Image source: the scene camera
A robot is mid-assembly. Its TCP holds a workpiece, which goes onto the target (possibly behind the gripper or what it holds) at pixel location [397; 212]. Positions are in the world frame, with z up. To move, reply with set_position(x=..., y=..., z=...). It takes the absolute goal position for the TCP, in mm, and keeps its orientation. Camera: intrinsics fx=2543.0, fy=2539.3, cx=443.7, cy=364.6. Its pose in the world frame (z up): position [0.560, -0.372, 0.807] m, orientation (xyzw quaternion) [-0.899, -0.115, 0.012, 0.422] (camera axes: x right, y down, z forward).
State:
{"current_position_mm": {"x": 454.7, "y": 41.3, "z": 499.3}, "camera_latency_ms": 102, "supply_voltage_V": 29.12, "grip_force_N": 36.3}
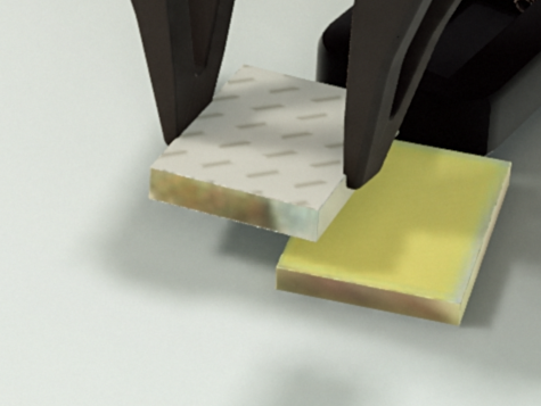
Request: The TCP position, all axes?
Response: {"x": 454.7, "y": 41.3, "z": 499.3}
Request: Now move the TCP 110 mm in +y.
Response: set_position(x=454.7, y=151.3, z=499.3)
